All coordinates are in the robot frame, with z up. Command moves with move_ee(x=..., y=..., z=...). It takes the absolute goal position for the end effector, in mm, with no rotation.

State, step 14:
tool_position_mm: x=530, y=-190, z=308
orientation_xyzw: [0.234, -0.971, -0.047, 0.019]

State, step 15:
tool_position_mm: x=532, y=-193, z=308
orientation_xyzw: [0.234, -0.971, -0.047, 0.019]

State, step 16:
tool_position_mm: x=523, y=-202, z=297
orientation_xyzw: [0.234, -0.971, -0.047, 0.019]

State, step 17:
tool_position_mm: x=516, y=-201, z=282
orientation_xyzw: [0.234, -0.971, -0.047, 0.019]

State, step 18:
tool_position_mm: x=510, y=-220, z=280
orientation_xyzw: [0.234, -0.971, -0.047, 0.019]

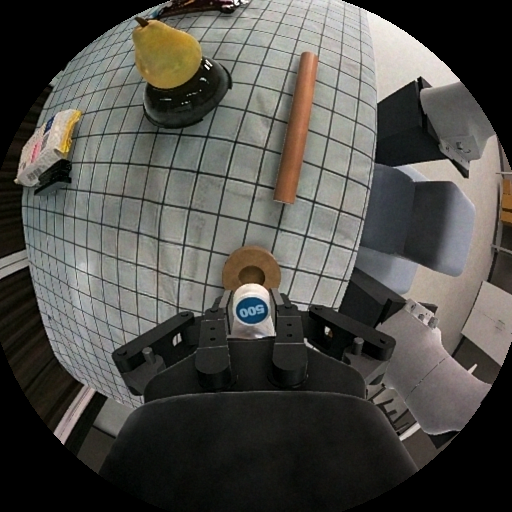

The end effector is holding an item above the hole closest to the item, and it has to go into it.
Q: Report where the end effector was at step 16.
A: x=523, y=-202, z=297
